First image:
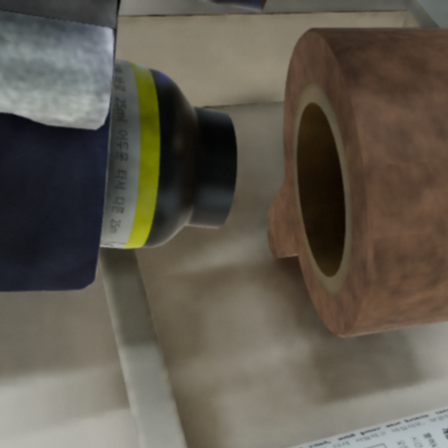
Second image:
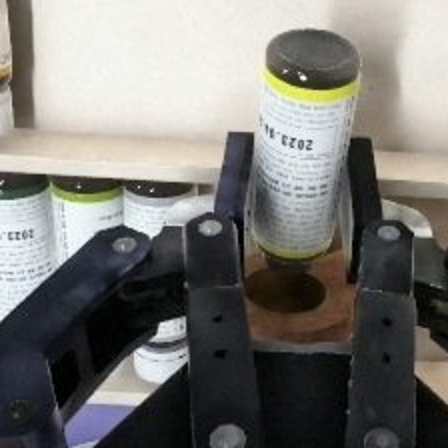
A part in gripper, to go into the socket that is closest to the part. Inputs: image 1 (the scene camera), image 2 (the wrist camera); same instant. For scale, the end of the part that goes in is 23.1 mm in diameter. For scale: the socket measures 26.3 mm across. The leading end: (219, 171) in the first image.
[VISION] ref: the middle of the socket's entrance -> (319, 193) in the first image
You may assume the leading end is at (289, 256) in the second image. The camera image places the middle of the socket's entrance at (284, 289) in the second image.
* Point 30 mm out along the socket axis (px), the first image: (114, 210)
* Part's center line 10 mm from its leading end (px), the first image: (146, 160)
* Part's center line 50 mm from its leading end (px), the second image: (306, 117)
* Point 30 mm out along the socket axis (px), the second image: (295, 203)
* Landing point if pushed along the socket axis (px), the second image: (284, 298)
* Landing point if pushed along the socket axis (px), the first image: (321, 163)

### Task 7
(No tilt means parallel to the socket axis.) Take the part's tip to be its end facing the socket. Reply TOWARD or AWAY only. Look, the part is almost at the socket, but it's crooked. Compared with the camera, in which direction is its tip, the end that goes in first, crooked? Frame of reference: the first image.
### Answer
AWAY

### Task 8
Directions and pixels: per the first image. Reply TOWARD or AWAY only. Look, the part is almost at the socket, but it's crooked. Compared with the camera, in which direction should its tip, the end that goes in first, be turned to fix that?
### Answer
TOWARD

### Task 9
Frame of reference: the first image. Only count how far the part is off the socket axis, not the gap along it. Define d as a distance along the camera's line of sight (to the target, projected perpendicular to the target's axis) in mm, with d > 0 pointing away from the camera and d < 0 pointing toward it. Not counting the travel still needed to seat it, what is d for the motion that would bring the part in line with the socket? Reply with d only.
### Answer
3.2

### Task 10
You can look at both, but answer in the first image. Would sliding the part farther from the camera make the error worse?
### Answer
No

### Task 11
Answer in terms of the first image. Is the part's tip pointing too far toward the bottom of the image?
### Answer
Yes

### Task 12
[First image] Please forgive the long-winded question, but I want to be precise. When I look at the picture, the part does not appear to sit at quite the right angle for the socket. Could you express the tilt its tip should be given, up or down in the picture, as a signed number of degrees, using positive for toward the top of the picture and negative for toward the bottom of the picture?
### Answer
+11°

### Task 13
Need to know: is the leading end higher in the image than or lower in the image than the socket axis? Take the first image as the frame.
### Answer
Higher

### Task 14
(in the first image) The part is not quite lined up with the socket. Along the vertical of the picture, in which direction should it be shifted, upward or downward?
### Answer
Downward
